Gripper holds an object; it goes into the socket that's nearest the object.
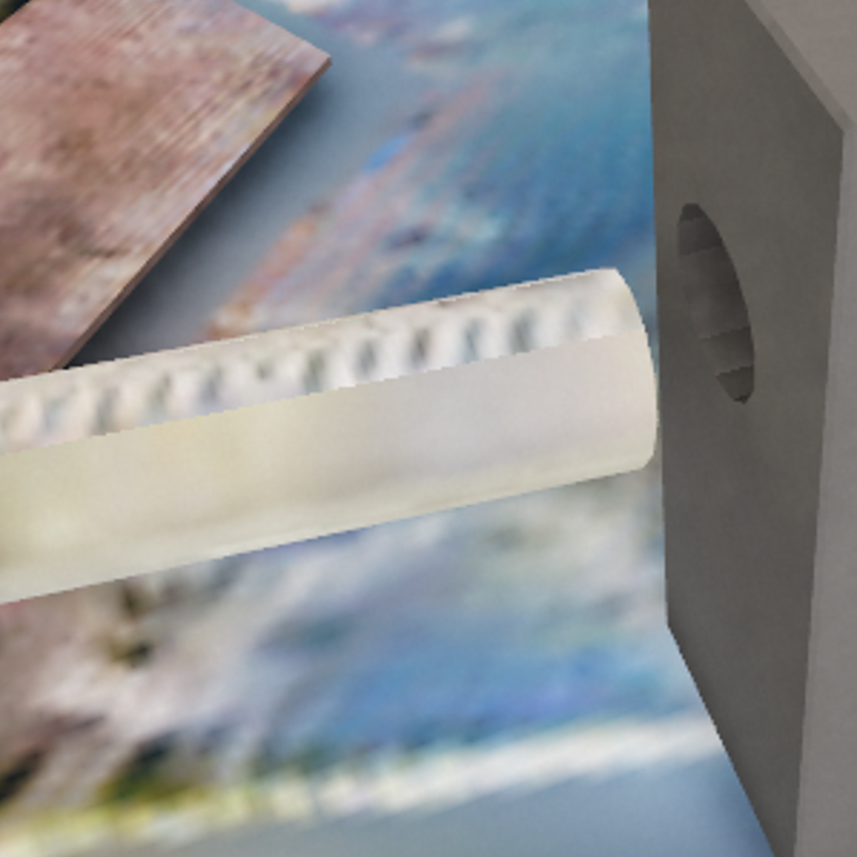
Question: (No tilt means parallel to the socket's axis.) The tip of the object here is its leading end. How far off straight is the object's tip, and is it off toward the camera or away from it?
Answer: 4.9°, away from the camera

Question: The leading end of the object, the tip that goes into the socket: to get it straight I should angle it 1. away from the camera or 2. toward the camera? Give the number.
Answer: 2

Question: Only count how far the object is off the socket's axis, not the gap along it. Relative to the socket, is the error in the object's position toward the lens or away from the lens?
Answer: Toward the lens

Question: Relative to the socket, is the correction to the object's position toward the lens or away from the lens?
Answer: Away from the lens

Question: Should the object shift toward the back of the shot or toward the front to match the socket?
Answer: Toward the back

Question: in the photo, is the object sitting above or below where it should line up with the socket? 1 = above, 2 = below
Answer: 2

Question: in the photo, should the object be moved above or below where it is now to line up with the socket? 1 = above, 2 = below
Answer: 1

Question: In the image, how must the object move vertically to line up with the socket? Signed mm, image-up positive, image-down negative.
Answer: +3.4 mm

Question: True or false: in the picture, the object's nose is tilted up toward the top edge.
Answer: False
